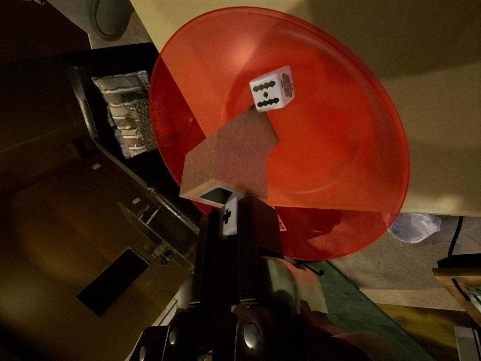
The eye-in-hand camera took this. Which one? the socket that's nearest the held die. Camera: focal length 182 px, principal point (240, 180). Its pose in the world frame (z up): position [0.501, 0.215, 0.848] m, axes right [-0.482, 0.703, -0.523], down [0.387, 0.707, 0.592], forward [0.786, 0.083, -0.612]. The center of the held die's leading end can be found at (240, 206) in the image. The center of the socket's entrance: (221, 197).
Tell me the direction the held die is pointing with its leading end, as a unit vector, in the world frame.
[0.18, -0.50, -0.85]
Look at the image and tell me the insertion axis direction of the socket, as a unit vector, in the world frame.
[0.00, -0.60, -0.80]
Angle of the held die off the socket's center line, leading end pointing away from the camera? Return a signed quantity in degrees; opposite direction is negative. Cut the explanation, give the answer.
+12.1
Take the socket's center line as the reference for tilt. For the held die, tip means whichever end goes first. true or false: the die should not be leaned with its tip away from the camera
true
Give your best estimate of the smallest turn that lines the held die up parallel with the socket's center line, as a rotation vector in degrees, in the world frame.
[-6, 8, -6]
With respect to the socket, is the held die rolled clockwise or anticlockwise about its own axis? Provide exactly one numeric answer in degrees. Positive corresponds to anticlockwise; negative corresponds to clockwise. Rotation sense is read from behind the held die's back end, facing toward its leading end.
+6.3
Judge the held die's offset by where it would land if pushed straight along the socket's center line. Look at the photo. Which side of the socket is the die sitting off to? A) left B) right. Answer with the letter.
B
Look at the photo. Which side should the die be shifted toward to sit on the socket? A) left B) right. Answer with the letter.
A
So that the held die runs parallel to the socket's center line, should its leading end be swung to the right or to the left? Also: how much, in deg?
Left, 1.2°
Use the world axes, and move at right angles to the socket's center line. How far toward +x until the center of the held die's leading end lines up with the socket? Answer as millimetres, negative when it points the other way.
+4.1
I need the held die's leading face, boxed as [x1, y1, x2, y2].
[217, 193, 264, 217]
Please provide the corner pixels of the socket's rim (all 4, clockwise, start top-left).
(197, 196), (218, 187), (246, 197), (224, 204)
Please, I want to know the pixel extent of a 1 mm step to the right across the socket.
2.0
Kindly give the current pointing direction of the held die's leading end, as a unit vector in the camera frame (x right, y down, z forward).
[0.01, -0.78, 0.62]
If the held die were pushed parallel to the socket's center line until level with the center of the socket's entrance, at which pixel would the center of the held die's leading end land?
(240, 197)
